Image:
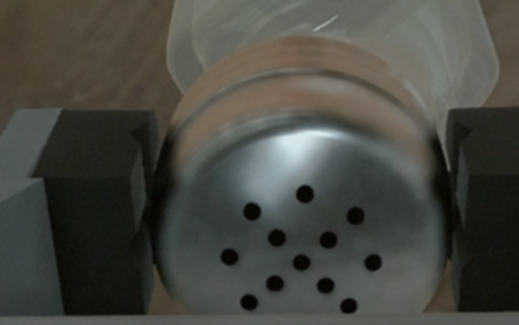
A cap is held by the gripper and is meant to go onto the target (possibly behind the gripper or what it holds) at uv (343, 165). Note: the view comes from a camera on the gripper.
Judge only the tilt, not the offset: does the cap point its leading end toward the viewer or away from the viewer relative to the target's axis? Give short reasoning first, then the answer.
Leading end at (302, 170)
20 mm back along its center line: (301, 250)
If it were straight, that would be at (304, 271)
The difference has a component of 19.9 px toward the viewer
At about 8.26 px/mm, that's 19.9 / 8.26 = 2.4 mm
Its back end leans asin(2.4 / 20) = 7° that way, so its leading end points away from the viewer
Answer: Away
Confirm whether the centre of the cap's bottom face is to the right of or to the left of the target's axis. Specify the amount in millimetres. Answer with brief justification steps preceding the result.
Leading end at (302, 170), target at (343, 165)
Gap along the axis ≈ 2.0 mm
Pushed straight on, it lands at (302, 161)
Its miss has a component of 40.5 px to the left
Scale that way ≈ 8.39 px/mm
Offset = 40.5 / 8.39 = 4.8 mm
Answer: Left, 4.8 mm
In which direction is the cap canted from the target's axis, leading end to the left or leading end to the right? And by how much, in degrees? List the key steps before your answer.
Leading end at (302, 170)
20 mm back along its center line: (301, 250)
If it were straight, that would be at (304, 271)
The difference has a component of 1.5 px to the left
At about 10.03 px/mm, that's 1.5 / 10.03 = 0.1 mm
Its back end leans asin(0.1 / 20) = 0° that way
Answer: 0°
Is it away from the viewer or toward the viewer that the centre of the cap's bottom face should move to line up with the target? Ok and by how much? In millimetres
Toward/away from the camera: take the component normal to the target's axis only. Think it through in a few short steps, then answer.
Leading end at (302, 170), target at (343, 165)
Gap along the axis ≈ 2.0 mm
Pushed straight on, it lands at (302, 161)
Its miss has a component of 5.4 px toward the viewer
Scale that way ≈ 7.28 px/mm
Offset = 5.4 / 7.28 = 0.7 mm
Answer: Away, 0.7 mm
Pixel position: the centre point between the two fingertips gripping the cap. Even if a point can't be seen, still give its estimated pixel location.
(303, 157)
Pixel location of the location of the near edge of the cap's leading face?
(295, 35)
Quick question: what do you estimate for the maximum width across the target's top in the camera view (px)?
250 px
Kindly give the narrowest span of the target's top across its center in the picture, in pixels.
216 px
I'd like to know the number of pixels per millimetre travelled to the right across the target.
8.4
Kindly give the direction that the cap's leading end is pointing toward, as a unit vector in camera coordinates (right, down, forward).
[-0.03, -0.37, 0.93]
